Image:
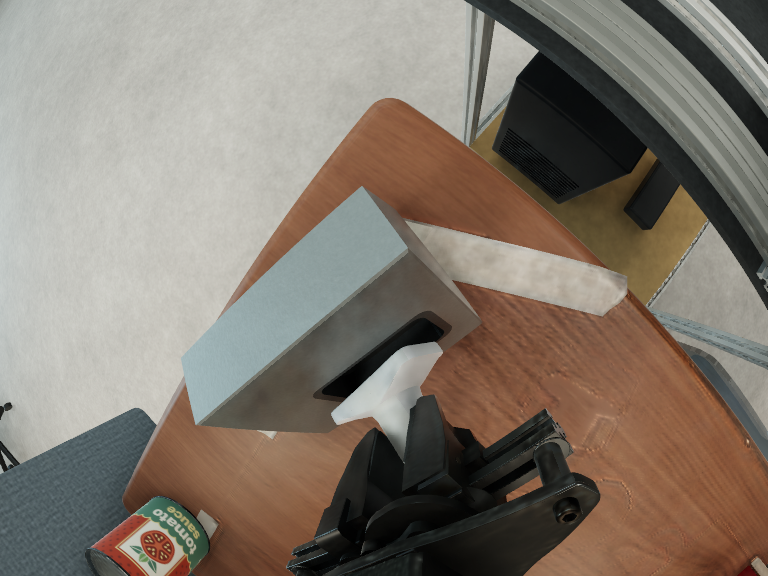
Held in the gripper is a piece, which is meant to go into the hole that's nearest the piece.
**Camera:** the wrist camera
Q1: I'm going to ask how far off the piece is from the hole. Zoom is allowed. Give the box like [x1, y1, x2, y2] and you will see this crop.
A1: [220, 200, 480, 460]
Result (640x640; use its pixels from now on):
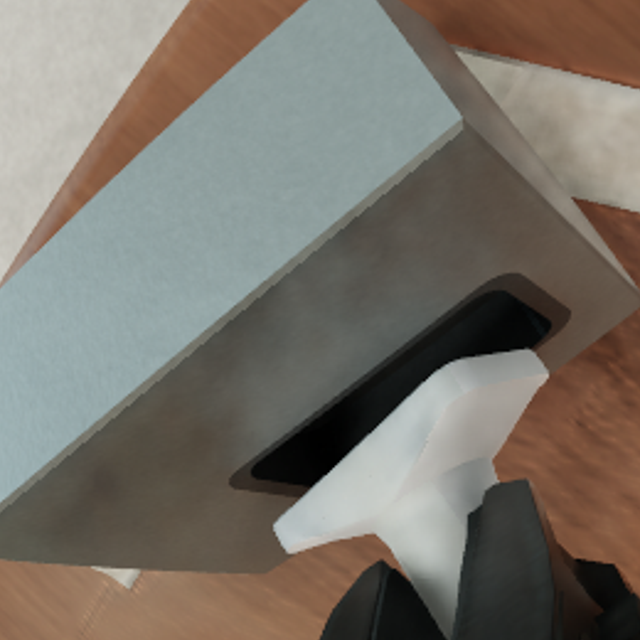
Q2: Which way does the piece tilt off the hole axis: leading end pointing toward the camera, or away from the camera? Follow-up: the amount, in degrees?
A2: toward, 5.9°
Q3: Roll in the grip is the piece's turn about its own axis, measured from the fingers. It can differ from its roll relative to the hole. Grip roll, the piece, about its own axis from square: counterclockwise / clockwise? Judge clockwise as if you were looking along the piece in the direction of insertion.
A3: counterclockwise
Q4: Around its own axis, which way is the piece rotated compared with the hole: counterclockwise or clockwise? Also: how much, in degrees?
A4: counterclockwise, 17.1°
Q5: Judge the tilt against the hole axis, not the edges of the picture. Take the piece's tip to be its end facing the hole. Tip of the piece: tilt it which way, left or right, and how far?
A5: 3.4° to the right
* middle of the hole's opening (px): [404, 400]
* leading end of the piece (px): [398, 442]
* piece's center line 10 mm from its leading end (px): [431, 494]
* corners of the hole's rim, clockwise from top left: [238, 475], [494, 282], [559, 326], [334, 490]
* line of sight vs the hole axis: 67.5°
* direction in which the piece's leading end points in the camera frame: [-0.51, -0.74, 0.44]
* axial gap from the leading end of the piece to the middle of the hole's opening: 6 mm
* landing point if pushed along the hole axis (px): [383, 413]
